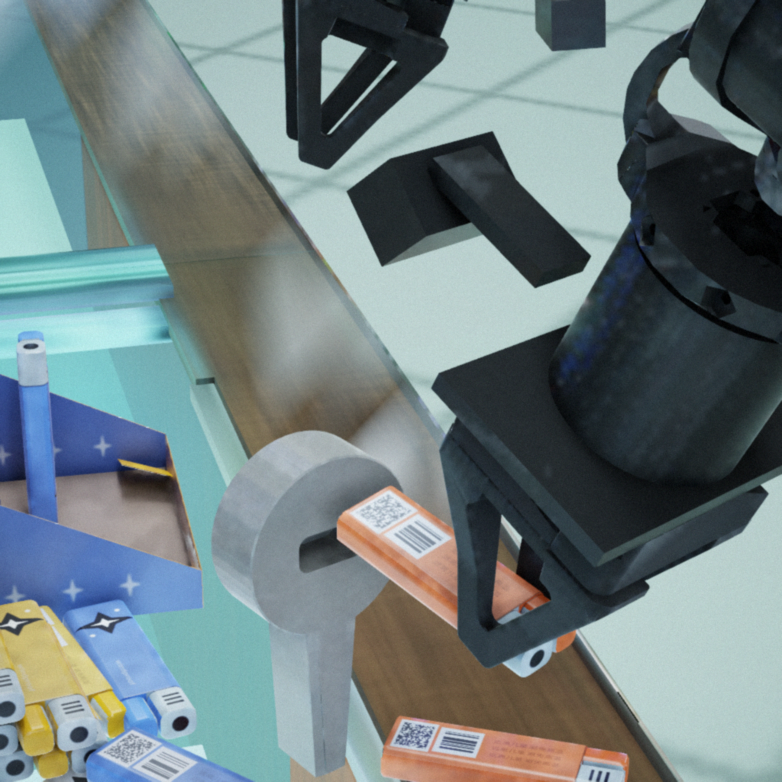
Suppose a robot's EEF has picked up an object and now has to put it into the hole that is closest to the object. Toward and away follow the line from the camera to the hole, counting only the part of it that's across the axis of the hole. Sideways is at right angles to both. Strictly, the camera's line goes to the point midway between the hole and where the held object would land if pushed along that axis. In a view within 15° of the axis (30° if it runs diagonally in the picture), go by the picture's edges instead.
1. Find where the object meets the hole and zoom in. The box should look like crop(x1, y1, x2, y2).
crop(230, 360, 600, 730)
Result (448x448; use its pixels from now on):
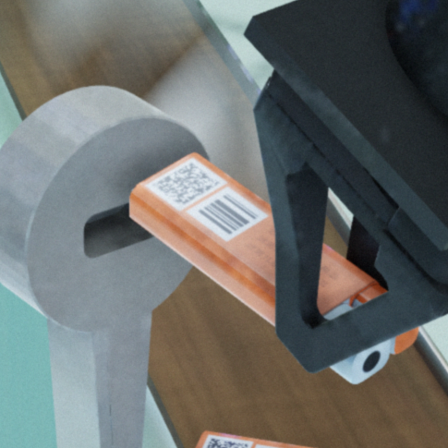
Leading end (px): (163, 184)
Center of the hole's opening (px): (123, 226)
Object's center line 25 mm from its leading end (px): (228, 232)
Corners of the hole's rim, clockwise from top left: (83, 218), (162, 191), (162, 234), (83, 261)
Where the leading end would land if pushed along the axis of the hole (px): (132, 165)
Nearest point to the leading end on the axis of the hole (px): (153, 246)
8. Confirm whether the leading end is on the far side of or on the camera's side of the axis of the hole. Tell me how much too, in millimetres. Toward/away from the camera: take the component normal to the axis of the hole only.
Camera's side, 9.6 mm
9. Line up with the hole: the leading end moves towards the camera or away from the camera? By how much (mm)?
Away, 9.6 mm
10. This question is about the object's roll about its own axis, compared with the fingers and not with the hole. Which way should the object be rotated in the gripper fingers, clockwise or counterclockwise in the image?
Clockwise
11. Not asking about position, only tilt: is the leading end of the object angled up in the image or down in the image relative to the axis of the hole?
Up
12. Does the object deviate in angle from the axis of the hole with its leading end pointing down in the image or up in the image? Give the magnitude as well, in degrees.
Up, 3 degrees
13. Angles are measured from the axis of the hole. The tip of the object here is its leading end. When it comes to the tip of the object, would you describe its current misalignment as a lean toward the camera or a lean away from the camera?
Toward
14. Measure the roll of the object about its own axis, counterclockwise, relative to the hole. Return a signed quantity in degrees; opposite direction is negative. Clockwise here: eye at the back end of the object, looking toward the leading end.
8
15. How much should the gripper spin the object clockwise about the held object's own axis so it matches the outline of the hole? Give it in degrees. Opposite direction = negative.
8
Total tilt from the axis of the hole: 12 degrees
